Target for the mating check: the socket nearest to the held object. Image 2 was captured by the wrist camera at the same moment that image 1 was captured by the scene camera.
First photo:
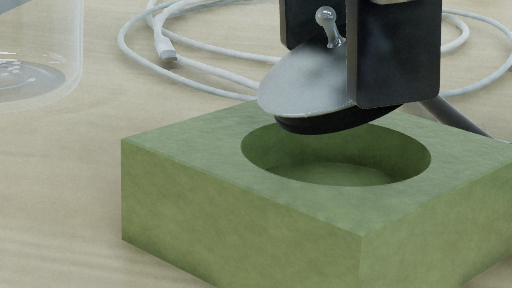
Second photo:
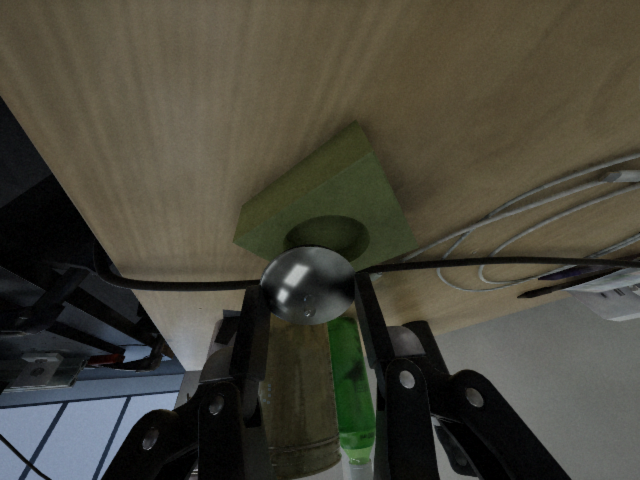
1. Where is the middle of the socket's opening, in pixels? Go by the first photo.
(335, 149)
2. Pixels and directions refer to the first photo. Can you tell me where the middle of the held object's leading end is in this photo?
(354, 87)
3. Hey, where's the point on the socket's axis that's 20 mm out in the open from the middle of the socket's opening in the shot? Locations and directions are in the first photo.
(340, 83)
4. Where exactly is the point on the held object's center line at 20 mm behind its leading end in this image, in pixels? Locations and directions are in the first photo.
(328, 22)
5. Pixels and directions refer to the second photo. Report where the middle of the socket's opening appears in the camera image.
(326, 246)
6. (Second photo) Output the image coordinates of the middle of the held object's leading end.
(309, 280)
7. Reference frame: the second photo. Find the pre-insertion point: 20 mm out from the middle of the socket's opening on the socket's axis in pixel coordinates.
(330, 275)
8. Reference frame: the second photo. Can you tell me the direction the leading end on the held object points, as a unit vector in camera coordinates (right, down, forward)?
[-0.06, -0.43, 0.90]
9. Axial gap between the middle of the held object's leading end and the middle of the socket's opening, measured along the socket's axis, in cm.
2.25 cm
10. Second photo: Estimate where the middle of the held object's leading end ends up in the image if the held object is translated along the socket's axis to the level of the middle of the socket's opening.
(307, 248)
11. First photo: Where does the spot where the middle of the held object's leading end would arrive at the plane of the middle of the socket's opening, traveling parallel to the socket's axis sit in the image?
(348, 165)
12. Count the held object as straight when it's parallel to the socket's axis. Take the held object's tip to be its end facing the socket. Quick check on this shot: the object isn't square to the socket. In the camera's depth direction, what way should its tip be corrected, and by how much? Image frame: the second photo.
Toward the camera, 26°
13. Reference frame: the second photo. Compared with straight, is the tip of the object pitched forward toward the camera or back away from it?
The tip is pitched back away from the camera.
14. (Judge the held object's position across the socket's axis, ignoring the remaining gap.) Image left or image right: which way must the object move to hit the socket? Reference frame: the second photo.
Image right
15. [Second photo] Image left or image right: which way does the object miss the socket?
Image left
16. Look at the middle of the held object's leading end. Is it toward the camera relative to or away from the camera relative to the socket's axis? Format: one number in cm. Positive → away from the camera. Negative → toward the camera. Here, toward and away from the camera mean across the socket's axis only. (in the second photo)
-0.07
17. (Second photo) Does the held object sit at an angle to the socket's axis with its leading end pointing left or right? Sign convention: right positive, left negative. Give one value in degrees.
0
